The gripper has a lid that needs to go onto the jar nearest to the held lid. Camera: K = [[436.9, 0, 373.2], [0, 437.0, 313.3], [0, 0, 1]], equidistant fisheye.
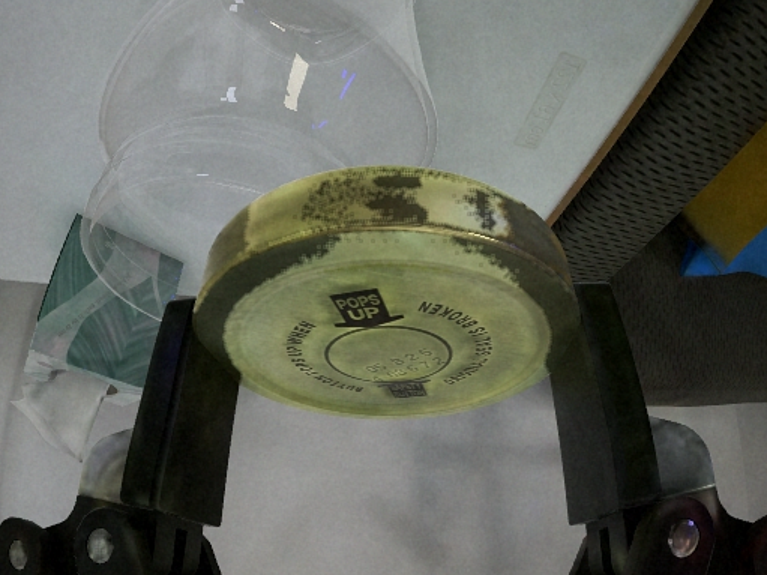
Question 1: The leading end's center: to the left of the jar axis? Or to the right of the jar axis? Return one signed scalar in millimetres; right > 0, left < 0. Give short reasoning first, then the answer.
Leading end at (386, 307), jar at (222, 284)
Gap along the axis ≈ 4.6 mm
Pushed straight on, it lands at (386, 285)
Its miss has a component of 165.1 px right
Scale that way ≈ 5.27 px/mm
Offset = 165.1 / 5.27 = 31.3 mm
=> 31.3

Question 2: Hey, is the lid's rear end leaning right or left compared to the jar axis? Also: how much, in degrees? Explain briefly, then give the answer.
Leading end at (386, 307)
10 mm back along its center line: (386, 357)
If it were straight, that would be at (386, 359)
The difference has a component of 1.0 px left
At about 5.72 px/mm, that's 1.0 / 5.72 = 0.2 mm
Its rear end leans asin(0.2 / 10) = 1° that way, so its leading end points right
=> Left, 1 deg

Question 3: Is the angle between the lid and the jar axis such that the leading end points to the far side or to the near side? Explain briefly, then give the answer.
Leading end at (386, 307)
10 mm back along its center line: (386, 357)
If it were straight, that would be at (386, 359)
The difference has a component of 2.5 px to the near side
At about 2.34 px/mm, that's 2.5 / 2.34 = 1.1 mm
Its rear end leans asin(1.1 / 10) = 6° that way, so its leading end points to the far side
=> Far side

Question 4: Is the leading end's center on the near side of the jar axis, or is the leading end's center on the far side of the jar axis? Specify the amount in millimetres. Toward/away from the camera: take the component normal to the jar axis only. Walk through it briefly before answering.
Leading end at (386, 307), jar at (222, 284)
Gap along the axis ≈ 4.6 mm
Pushed straight on, it lands at (386, 285)
Its miss has a component of 17.7 px to the near side
Scale that way ≈ 2.56 px/mm
Offset = 17.7 / 2.56 = 6.9 mm
=> Near side, 6.9 mm

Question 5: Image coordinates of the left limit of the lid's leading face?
(206, 285)

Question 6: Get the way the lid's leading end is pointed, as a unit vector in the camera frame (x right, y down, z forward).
[0.02, -0.85, 0.53]

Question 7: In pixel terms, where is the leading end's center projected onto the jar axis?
(218, 305)

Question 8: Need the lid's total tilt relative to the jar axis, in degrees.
6 deg
